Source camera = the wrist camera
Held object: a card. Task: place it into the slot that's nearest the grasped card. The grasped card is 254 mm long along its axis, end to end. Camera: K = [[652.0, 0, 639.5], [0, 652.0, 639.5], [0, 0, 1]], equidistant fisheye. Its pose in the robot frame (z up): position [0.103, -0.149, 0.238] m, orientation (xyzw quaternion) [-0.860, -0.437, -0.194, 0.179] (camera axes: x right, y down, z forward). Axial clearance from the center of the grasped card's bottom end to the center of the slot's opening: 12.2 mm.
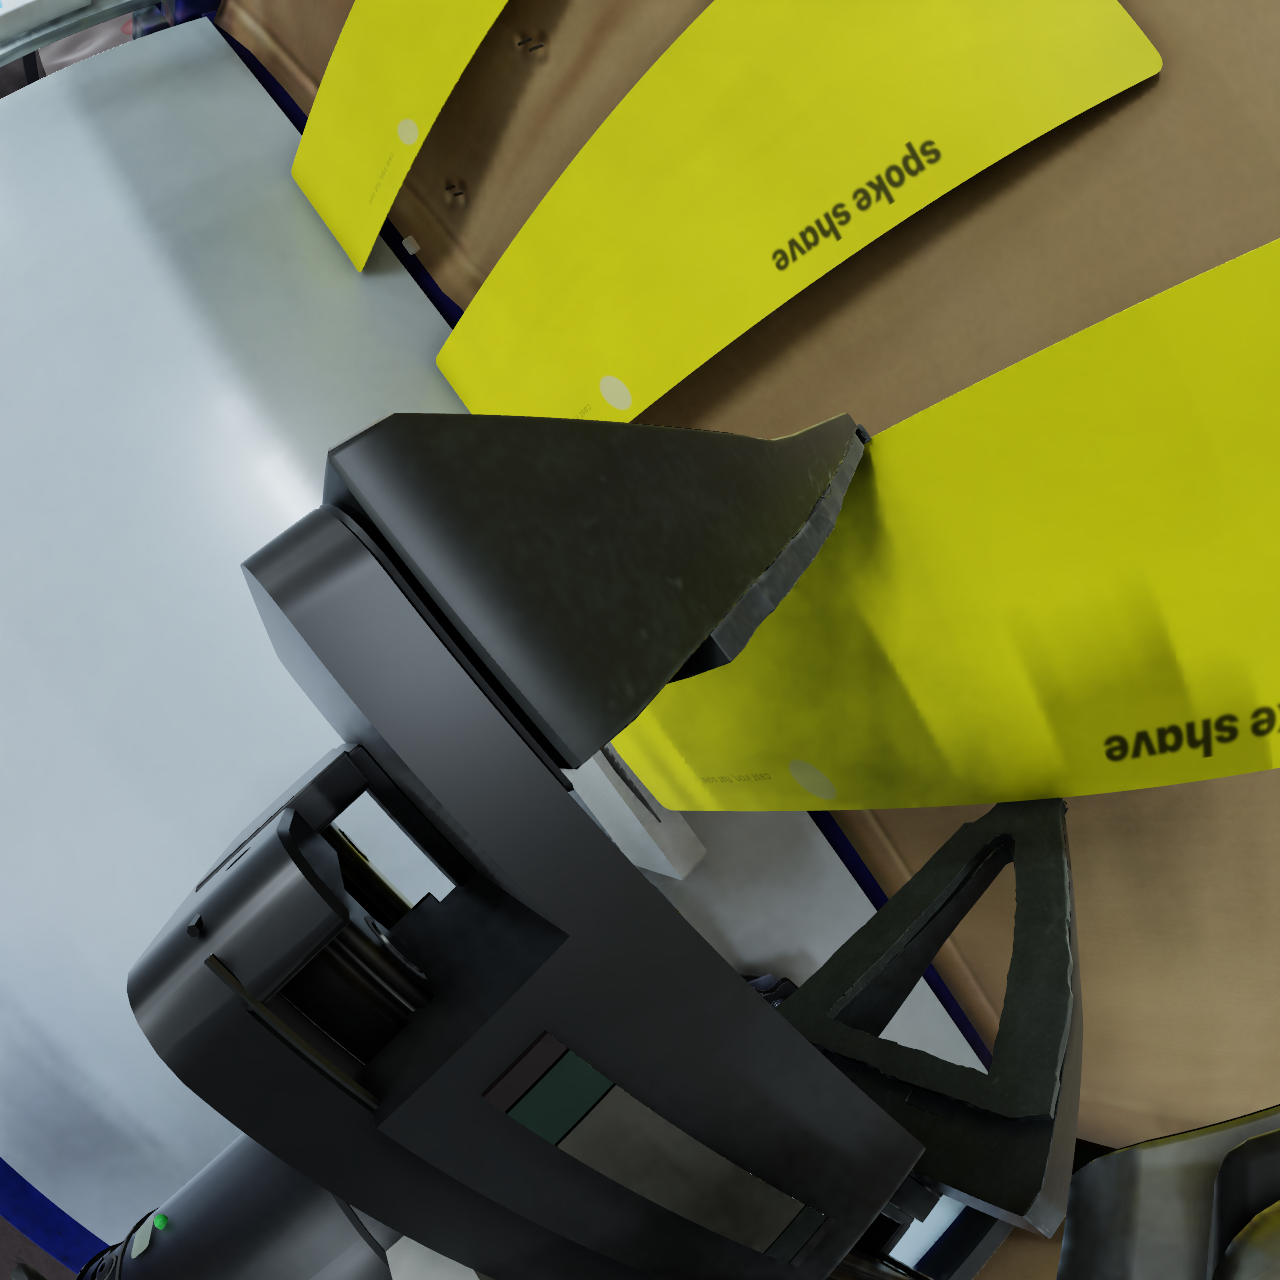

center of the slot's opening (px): (598, 741)
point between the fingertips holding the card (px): (953, 640)
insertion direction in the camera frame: [-0.49, 0.14, 0.86]
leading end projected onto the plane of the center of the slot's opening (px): (584, 723)
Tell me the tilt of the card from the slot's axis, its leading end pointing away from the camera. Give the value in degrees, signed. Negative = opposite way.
-3.0
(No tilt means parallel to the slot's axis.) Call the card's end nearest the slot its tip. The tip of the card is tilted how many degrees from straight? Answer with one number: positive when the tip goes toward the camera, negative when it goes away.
+3.0°
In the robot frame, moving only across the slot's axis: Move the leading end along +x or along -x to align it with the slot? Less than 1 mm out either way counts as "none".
+x
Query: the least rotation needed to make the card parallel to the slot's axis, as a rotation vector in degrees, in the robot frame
[5, 2, 0]
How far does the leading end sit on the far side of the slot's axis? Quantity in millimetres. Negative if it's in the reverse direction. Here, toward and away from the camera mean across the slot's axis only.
-5.1
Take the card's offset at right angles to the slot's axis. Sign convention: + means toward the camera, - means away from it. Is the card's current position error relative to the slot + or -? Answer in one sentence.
The error is +.
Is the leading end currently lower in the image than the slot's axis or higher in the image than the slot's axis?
higher
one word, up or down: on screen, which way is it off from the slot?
up
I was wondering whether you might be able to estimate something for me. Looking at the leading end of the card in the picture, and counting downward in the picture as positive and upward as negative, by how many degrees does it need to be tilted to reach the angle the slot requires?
-4.1°
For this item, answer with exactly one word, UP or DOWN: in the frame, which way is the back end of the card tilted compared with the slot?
UP
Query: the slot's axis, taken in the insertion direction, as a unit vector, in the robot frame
[0.00, 0.00, -1.00]
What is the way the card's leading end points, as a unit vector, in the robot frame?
[0.03, -0.08, -1.00]
